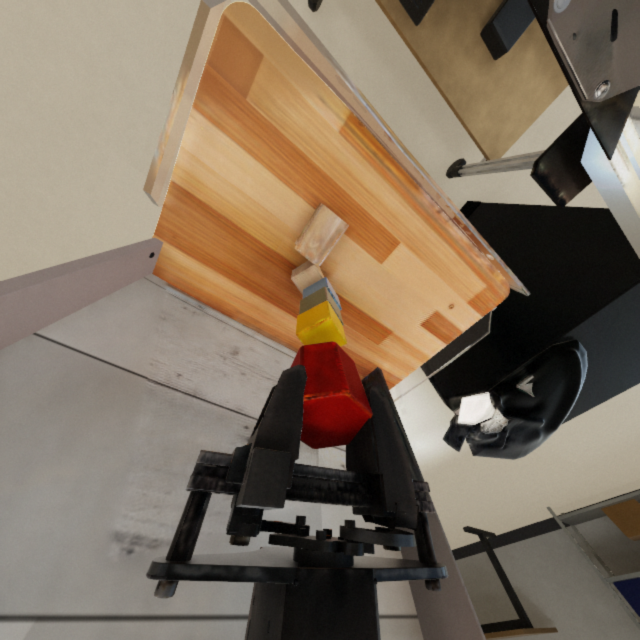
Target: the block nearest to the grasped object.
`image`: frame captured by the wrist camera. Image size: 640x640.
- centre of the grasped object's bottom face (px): [321, 366]
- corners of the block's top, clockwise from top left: [295, 335], [330, 317], [347, 344], [314, 359]
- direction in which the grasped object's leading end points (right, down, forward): [-0.08, -0.46, 0.88]
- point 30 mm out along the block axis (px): [324, 368]
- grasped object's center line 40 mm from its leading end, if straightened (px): [326, 426]
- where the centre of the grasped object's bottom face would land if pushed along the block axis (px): [319, 342]
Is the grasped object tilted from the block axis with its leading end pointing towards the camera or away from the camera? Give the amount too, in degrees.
away, 3 degrees
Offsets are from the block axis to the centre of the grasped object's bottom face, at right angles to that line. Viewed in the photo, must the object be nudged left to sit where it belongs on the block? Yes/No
No
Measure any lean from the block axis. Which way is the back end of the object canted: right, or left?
It's canted right.
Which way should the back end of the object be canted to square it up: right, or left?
It should be canted left.
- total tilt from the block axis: 4 degrees
